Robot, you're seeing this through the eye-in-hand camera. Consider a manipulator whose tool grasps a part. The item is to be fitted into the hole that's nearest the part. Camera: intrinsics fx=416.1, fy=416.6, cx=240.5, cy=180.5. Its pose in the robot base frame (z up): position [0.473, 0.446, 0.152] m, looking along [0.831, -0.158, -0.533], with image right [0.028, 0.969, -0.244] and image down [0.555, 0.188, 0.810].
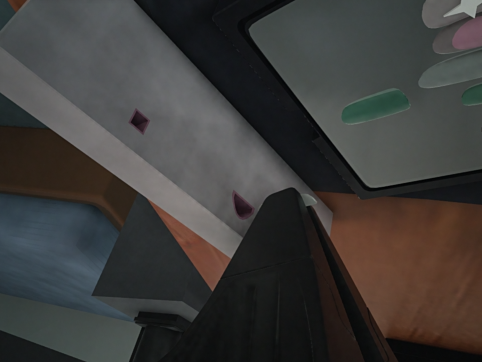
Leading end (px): [259, 210]
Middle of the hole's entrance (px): [241, 208]
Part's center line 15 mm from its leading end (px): [296, 203]
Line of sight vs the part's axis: 53°
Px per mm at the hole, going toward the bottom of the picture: 2.9
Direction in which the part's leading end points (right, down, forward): [-0.76, 0.19, 0.62]
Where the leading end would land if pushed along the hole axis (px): [242, 213]
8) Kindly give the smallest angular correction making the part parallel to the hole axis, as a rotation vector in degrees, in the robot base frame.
[0, 0, 0]
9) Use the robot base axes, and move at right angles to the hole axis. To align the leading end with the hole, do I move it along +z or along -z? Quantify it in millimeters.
-z, 1 mm
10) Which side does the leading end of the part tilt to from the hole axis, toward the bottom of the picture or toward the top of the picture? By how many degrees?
Down, 1°
